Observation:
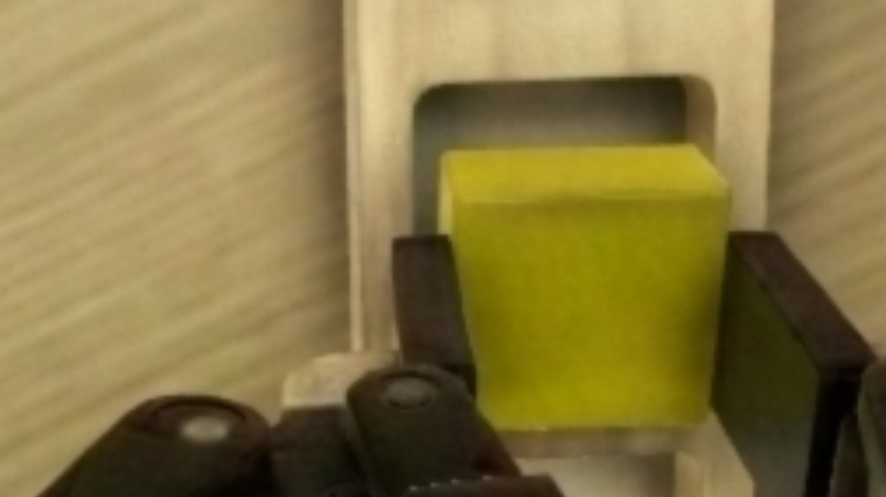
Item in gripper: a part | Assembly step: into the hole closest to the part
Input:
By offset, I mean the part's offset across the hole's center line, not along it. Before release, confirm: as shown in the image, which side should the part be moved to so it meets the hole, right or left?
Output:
Right

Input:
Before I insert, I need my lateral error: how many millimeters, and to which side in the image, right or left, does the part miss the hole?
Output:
1.2 mm, left

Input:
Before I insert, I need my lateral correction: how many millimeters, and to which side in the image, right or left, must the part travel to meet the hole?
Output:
1.2 mm, right

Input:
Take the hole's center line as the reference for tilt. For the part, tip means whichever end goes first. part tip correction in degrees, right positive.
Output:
-4.0

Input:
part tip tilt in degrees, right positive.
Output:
4.0

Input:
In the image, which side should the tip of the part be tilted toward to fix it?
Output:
Left

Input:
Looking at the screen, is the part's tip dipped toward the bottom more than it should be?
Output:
No

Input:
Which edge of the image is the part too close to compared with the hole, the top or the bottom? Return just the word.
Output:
bottom

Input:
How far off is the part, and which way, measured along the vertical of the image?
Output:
3.2 mm toward the bottom

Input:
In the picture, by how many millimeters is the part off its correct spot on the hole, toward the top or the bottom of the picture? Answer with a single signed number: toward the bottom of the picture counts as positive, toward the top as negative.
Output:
+3.2 mm
